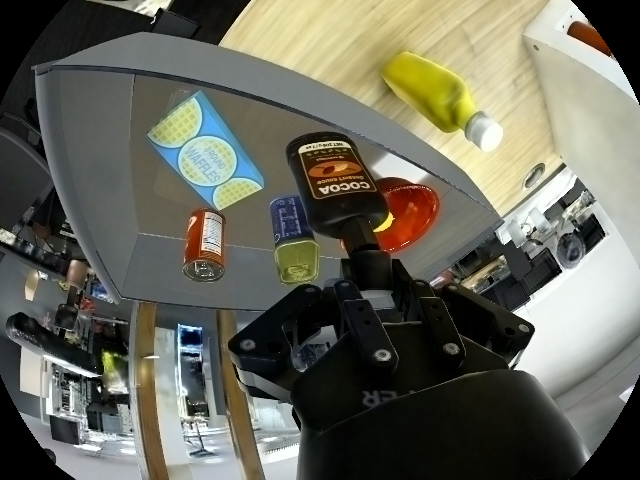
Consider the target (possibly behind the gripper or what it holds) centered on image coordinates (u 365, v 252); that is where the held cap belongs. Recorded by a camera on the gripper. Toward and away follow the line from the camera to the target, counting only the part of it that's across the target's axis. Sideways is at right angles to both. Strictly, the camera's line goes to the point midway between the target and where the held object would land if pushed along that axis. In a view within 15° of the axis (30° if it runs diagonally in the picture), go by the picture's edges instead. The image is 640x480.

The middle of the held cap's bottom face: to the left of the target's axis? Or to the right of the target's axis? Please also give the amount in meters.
0.0018 m right
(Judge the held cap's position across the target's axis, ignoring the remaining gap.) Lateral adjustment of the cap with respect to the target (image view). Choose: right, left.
Left
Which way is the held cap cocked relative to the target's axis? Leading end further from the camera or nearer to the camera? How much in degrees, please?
7 degrees nearer
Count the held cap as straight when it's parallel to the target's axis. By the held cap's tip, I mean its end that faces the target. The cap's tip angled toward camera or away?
toward
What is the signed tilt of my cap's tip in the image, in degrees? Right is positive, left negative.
18°
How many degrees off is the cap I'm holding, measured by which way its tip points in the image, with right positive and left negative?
18°
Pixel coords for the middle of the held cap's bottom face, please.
(370, 257)
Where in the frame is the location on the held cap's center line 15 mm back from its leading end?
(370, 278)
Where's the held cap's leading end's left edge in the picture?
(349, 259)
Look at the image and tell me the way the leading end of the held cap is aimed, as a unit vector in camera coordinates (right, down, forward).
[0.03, -0.91, 0.41]
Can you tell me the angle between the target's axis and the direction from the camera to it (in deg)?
61
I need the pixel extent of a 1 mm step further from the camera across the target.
0.7
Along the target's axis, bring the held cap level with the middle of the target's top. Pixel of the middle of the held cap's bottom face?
(367, 251)
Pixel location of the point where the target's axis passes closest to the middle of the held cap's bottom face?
(367, 258)
